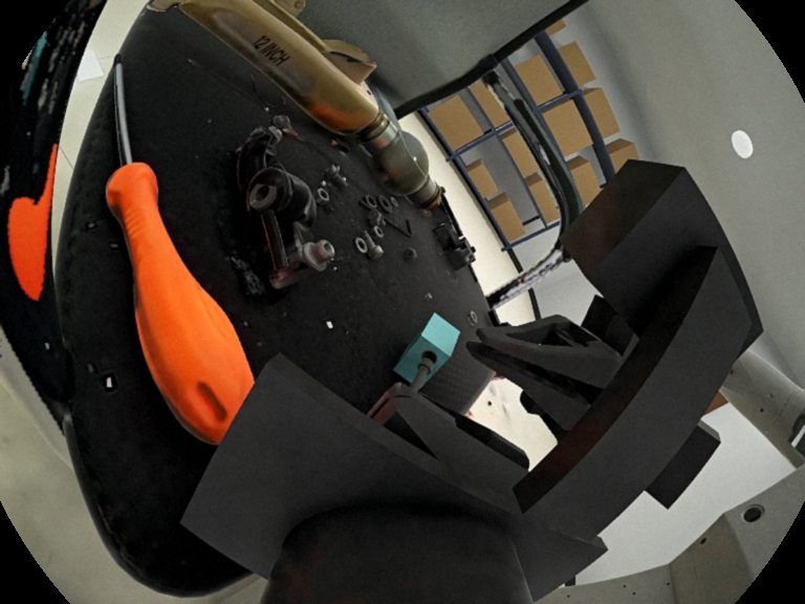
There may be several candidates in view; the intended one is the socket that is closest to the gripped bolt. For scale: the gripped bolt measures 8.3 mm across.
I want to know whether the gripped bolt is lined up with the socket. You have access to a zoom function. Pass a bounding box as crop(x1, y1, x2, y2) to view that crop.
crop(370, 300, 480, 410)
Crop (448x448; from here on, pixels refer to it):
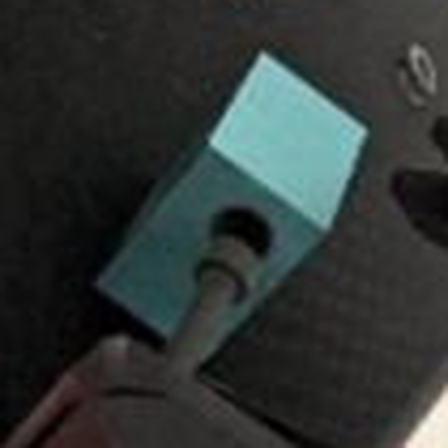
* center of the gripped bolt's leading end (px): [233, 256]
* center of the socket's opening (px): [241, 235]
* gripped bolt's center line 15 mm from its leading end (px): [191, 333]
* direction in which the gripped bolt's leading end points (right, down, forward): [0.41, -0.53, 0.74]
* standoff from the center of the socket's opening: 8.1 mm
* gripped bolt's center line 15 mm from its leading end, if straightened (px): [202, 319]
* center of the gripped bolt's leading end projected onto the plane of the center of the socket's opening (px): [248, 226]

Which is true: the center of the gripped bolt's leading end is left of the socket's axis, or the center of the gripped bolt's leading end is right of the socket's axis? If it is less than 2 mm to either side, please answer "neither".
neither

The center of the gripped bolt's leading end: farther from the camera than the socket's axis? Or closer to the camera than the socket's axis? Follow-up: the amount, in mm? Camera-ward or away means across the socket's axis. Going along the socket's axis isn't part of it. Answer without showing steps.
2.0 mm closer

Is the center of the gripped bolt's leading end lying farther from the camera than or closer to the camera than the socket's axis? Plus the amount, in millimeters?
2.0 mm closer

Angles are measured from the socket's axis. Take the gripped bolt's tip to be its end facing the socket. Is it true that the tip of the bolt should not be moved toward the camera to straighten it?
Yes

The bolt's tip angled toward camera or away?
toward
